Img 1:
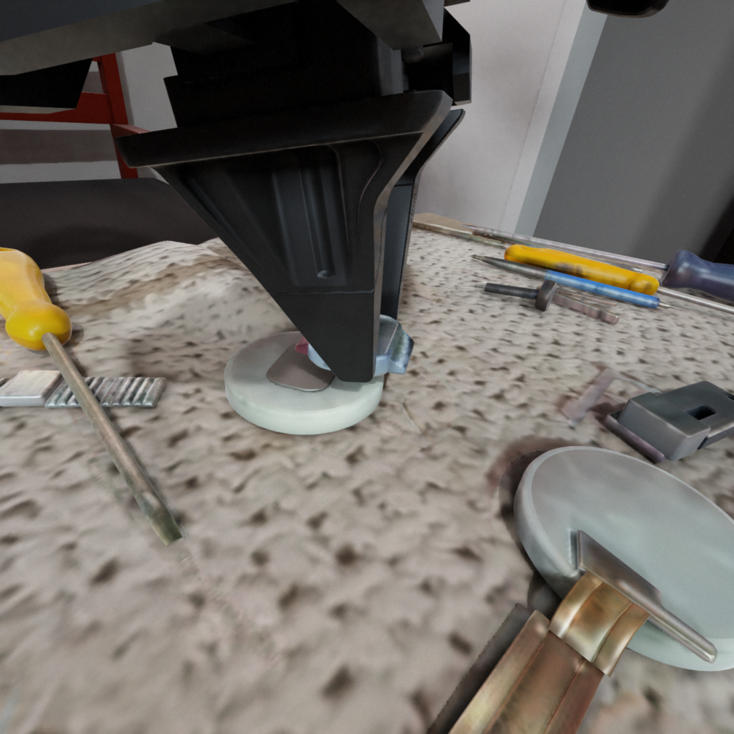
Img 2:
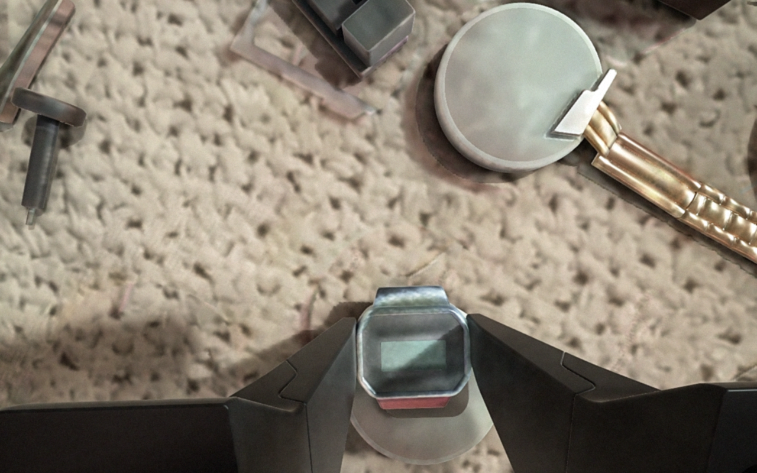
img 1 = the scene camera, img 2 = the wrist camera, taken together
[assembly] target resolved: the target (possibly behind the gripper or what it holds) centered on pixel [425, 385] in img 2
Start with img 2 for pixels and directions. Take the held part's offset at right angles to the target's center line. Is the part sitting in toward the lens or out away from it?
in
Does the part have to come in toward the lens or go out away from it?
out
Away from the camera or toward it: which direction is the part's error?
Toward the camera.
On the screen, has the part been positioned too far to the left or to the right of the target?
It has been positioned too far to the left.
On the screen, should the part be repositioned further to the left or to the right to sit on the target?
It should be repositioned further to the right.
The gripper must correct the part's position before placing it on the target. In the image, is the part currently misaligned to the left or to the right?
To the left
